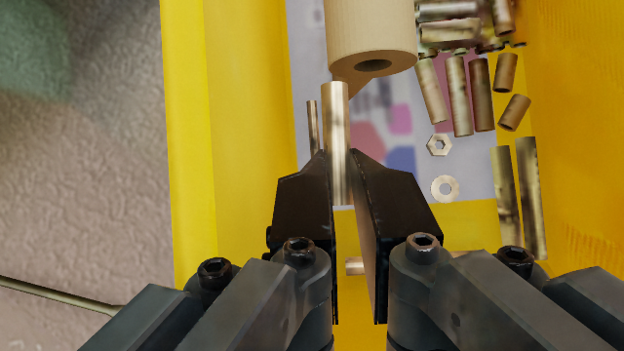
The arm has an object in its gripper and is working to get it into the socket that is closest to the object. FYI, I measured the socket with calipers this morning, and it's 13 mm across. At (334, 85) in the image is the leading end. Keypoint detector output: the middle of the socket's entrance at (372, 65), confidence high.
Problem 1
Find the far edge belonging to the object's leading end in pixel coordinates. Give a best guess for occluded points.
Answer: (335, 89)

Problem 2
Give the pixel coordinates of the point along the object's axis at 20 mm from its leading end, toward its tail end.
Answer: (337, 149)

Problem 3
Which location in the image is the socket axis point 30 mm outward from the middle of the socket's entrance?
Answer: (379, 152)

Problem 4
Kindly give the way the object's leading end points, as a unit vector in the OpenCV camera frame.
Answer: [-0.04, -1.00, 0.08]

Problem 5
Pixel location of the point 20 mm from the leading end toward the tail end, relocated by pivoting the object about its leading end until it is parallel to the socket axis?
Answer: (338, 149)

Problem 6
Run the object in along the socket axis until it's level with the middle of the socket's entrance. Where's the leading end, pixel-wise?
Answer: (331, 53)

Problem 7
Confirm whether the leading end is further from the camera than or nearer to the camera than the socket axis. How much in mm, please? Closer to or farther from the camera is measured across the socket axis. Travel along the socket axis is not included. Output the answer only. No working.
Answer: 16 mm nearer

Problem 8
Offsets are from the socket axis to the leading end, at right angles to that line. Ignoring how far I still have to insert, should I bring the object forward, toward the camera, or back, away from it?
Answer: I should bring it back.

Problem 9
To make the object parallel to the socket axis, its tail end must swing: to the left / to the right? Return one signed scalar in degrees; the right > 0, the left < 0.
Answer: +1

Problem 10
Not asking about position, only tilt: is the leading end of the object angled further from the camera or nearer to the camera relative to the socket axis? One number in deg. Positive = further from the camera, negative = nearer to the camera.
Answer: 0

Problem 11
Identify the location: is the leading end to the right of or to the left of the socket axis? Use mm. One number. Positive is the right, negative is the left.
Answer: -13

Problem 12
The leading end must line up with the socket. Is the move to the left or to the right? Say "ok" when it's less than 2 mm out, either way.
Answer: Right
